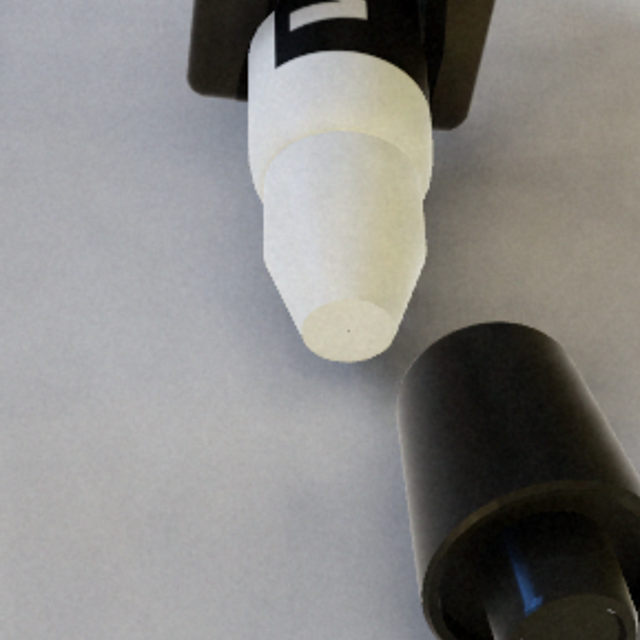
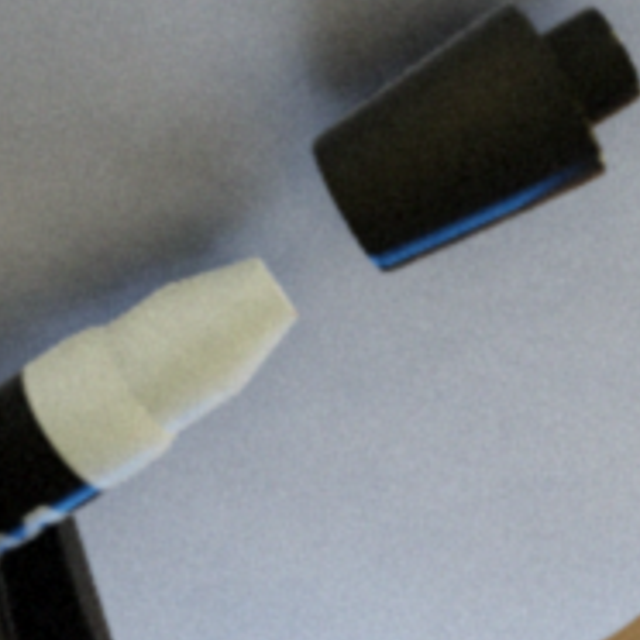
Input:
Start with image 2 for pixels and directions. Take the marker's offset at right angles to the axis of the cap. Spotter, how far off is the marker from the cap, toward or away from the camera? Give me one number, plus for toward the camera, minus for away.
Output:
-9.0 mm
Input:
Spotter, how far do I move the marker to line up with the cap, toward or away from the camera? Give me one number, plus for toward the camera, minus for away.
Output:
+9.0 mm
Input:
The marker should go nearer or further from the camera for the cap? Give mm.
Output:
Nearer, 9.0 mm.
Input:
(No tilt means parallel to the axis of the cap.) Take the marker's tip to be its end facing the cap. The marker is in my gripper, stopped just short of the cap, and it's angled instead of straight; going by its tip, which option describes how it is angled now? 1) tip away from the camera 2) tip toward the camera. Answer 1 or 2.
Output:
1
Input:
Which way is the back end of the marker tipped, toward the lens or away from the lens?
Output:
Toward the lens
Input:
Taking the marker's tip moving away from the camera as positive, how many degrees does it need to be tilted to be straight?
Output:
-12°
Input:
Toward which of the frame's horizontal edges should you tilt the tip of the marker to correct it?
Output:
Toward the bottom edge
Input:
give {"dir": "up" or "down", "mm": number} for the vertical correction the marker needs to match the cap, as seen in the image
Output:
{"dir": "up", "mm": 3.8}
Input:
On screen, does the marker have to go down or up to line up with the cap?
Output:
Up
